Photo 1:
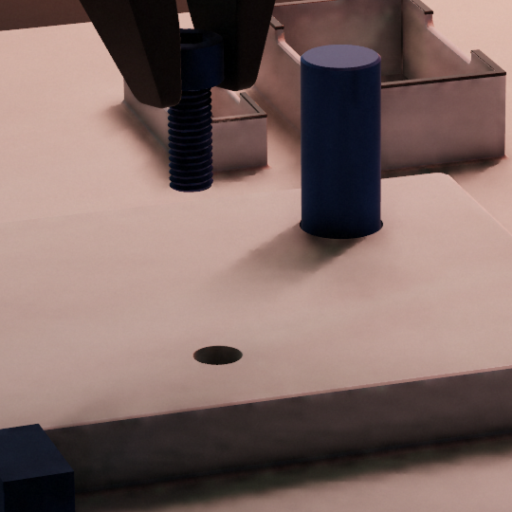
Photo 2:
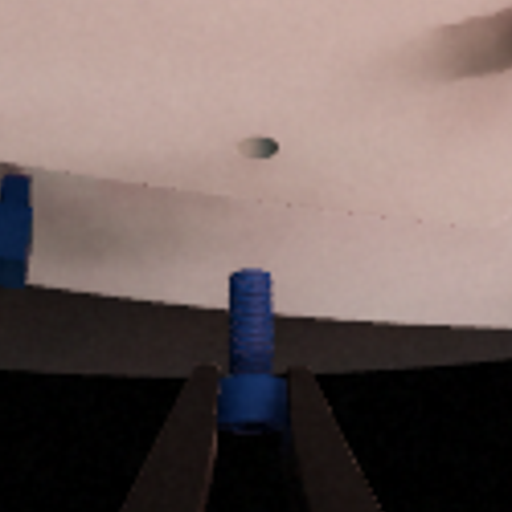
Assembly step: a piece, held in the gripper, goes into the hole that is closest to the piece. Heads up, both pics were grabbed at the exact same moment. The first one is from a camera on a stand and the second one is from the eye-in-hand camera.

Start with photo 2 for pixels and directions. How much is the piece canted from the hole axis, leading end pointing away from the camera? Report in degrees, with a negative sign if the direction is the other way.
0
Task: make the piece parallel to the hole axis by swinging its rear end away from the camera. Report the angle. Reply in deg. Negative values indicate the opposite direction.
0
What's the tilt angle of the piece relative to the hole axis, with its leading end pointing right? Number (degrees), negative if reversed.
0
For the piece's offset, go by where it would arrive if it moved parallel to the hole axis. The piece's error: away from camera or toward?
Toward the camera.
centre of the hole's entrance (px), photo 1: (217, 354)
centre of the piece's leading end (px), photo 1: (191, 185)
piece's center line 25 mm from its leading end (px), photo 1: (188, 55)
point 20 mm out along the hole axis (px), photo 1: (216, 254)
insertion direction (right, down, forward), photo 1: [0.00, 0.93, 0.36]
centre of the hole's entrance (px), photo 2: (257, 148)
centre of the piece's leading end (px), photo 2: (250, 277)
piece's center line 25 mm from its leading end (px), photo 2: (251, 408)
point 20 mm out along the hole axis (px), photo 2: (258, 232)
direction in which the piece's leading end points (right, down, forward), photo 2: [0.01, -0.80, 0.60]
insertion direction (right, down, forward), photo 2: [0.01, -0.80, 0.60]
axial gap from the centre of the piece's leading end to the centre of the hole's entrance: 32.1 mm
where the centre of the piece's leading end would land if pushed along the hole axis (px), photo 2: (249, 134)
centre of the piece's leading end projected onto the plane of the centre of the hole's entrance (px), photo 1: (194, 347)
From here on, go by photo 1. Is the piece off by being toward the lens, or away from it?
Away from the lens, 3.7 mm.
